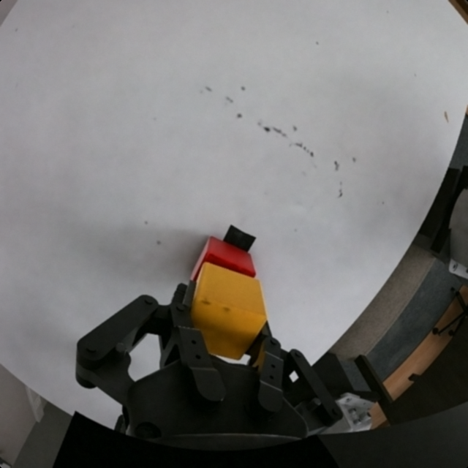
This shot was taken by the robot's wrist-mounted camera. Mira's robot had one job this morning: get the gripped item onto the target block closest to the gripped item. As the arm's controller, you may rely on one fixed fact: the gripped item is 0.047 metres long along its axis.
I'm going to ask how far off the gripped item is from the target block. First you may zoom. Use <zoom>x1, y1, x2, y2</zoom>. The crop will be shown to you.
<zoom>170, 200, 310, 340</zoom>
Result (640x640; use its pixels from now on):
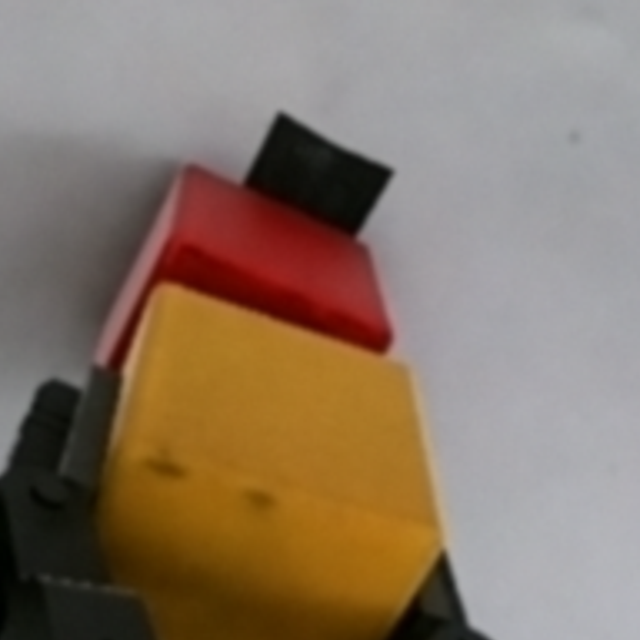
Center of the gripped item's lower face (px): [242, 426]
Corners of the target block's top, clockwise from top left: [170, 235], [398, 338], [285, 523], [72, 437]
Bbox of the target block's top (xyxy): [72, 235, 398, 523]
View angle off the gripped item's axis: 35 degrees
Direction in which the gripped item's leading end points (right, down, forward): [-0.01, -0.35, 0.94]
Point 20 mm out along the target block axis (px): [229, 448]
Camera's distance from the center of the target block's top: 19.7 cm
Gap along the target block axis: 10.6 mm
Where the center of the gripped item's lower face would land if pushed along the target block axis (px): [242, 396]
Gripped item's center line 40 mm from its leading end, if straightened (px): [240, 566]

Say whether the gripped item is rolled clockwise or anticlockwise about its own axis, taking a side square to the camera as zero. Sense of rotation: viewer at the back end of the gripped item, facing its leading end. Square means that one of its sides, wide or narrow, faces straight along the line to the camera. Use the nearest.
Clockwise

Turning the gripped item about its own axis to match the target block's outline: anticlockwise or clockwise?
Clockwise

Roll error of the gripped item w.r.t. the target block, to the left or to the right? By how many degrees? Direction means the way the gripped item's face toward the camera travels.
Left, 5 degrees

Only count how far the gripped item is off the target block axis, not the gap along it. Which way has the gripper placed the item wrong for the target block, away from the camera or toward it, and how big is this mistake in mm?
Away from the camera, 1.2 mm.

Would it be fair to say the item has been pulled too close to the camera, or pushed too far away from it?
pushed

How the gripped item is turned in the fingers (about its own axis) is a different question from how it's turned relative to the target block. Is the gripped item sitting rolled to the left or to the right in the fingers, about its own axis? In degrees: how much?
Left, 6 degrees

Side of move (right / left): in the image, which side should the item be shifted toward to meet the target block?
Left

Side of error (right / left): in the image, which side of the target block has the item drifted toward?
Right

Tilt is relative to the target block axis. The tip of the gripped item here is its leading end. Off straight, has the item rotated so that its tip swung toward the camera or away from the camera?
Toward the camera
